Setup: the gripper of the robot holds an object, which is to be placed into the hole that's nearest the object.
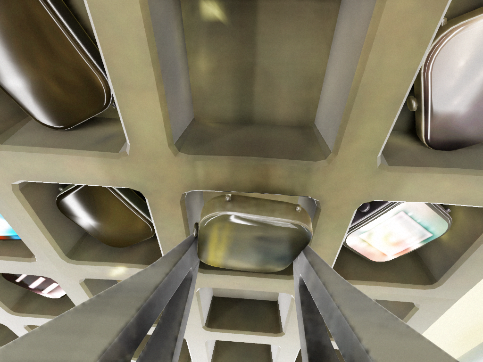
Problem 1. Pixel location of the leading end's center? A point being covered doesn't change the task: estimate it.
[250, 223]
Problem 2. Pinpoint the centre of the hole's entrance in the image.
[247, 241]
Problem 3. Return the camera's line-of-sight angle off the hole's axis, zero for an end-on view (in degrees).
52 degrees
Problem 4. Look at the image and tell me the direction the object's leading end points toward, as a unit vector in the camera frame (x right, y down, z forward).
[0.06, -0.79, 0.61]
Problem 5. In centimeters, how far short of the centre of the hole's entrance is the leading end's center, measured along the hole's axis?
0.79 cm
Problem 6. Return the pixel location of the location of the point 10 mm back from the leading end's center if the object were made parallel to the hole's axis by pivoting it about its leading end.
[249, 243]
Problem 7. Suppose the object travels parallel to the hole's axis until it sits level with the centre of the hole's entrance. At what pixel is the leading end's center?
[250, 210]
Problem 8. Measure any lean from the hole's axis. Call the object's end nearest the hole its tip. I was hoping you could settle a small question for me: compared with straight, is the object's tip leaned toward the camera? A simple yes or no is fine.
Yes
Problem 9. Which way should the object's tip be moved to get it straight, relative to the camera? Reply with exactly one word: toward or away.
away
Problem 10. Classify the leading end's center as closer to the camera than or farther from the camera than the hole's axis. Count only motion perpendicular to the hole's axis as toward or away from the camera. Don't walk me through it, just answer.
Closer
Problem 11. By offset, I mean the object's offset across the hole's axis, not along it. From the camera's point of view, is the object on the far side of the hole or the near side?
The near side
